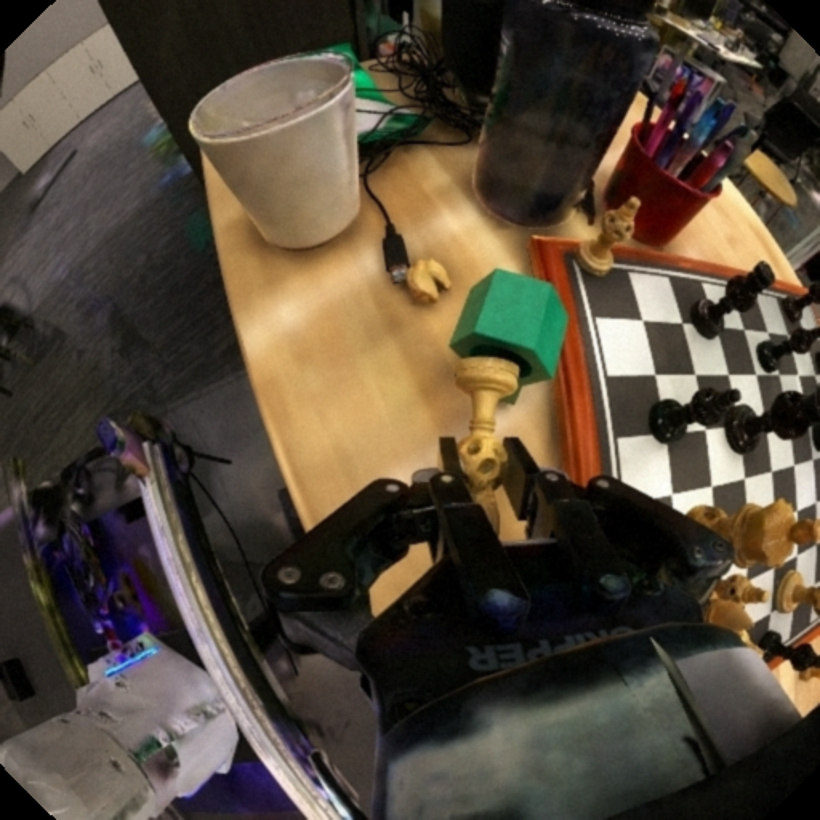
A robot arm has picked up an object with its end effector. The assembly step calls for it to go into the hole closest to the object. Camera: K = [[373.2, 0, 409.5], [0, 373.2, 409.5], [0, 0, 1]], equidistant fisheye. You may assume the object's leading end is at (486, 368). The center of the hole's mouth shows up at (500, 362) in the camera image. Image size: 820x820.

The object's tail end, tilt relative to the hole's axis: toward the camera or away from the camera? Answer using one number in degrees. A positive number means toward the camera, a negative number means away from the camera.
-2.3

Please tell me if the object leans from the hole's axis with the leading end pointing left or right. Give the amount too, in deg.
left, 15.2°

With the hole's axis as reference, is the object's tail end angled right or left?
right

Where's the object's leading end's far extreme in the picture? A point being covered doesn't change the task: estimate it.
(483, 378)

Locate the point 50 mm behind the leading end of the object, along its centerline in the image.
(479, 476)

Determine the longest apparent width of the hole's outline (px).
66 px

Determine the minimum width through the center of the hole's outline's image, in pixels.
26 px

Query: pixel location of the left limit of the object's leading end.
(453, 365)

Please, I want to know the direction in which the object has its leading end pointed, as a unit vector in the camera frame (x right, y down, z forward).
[0.11, -0.97, 0.20]

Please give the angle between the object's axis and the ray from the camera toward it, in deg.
70.9°

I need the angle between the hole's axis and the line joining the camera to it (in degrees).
66.6°

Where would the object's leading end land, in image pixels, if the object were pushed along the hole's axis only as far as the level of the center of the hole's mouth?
(489, 359)

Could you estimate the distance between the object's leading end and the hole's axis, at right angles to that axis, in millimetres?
5 mm
